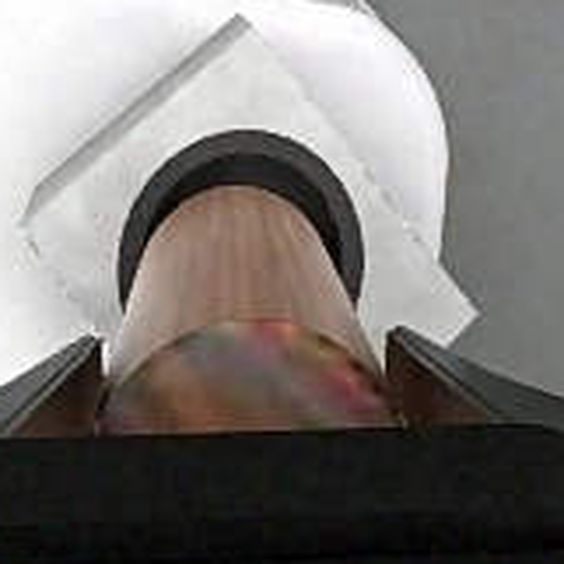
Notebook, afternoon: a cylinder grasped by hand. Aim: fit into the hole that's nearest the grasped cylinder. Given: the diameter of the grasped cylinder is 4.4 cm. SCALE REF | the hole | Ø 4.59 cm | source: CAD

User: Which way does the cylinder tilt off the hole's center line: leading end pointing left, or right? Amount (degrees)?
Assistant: Right, 3°
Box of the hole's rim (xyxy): [140, 152, 342, 376]
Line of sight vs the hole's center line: 19°
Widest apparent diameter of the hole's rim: 225 px
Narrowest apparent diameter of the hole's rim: 200 px
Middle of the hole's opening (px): [242, 262]
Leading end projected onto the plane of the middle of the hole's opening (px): [233, 289]
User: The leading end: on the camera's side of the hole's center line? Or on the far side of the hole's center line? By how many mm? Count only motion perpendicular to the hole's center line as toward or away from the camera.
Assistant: Far side, 4.6 mm
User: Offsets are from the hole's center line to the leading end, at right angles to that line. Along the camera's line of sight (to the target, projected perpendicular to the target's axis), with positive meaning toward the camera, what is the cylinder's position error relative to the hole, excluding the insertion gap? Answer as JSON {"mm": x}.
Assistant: {"mm": -4.6}
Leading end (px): [234, 295]
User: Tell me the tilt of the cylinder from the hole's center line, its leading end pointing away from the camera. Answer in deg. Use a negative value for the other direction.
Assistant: 6
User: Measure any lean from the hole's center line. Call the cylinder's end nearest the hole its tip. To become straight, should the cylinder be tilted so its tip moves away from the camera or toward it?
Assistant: It should be tilted so its tip moves toward the camera.
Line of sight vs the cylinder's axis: 15°
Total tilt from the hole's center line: 7°
